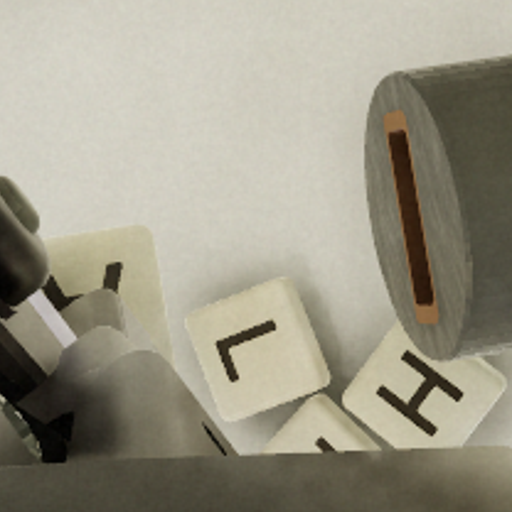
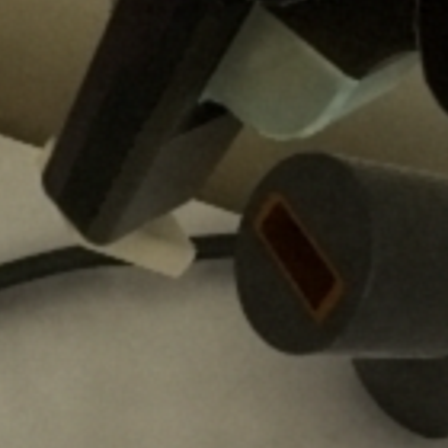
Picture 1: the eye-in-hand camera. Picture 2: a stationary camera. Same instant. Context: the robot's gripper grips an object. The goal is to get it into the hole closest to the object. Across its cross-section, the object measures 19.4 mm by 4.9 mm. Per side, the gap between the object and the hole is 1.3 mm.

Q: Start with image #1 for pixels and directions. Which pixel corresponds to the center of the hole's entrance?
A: (410, 217)

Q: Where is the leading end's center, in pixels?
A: (160, 306)

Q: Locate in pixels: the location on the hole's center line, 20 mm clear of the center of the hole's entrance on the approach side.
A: (252, 242)

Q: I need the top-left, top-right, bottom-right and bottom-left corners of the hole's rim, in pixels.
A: (387, 132), (405, 126), (435, 306), (416, 305)

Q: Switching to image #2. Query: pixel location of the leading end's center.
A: (166, 224)

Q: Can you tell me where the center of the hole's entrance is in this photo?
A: (296, 253)

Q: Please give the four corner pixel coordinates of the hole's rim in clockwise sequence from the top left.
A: (278, 198), (337, 280), (314, 312), (259, 229)

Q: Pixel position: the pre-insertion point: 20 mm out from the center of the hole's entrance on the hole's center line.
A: (203, 244)

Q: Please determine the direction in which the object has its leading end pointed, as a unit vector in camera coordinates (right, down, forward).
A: [0.74, 0.23, 0.63]

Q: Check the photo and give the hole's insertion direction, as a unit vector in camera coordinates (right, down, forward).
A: [0.86, 0.05, 0.50]

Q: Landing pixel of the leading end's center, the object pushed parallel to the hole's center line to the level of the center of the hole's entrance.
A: (332, 243)

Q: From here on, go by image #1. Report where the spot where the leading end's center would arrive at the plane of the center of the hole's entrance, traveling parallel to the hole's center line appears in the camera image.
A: (437, 261)

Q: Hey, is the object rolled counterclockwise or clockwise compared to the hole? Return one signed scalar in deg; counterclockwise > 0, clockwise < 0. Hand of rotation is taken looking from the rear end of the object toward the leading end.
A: +2

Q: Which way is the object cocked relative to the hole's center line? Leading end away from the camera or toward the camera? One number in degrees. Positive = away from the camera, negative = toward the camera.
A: +14

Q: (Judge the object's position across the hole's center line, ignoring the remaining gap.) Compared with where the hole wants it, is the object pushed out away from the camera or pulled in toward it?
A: Pulled in

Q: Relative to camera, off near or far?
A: Near
